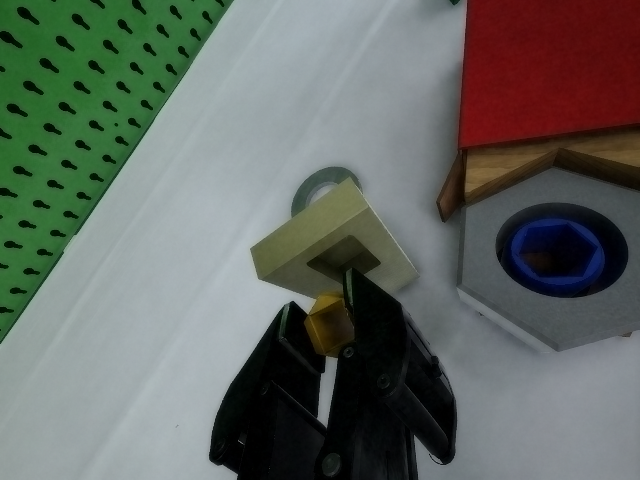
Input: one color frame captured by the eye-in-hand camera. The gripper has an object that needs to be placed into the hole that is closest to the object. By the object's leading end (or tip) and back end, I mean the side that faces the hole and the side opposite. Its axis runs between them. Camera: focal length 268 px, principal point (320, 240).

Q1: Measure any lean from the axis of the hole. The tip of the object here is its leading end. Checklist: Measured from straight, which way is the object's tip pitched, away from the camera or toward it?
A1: The tip is pitched 15° toward the camera.

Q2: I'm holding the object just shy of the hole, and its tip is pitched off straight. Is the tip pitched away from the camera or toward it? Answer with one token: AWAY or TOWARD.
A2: TOWARD

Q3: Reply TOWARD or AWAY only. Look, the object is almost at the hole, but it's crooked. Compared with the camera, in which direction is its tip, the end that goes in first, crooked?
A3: TOWARD

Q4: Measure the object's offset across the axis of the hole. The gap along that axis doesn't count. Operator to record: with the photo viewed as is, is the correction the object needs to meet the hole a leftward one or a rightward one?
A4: Rightward

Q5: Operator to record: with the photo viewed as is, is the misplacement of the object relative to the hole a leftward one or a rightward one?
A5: Leftward

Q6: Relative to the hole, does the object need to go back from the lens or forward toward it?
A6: Back from the lens, 4.0 mm.

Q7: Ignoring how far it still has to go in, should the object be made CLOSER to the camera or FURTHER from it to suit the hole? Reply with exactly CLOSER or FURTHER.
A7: FURTHER

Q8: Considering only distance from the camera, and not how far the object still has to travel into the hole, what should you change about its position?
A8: Move it farther from the camera
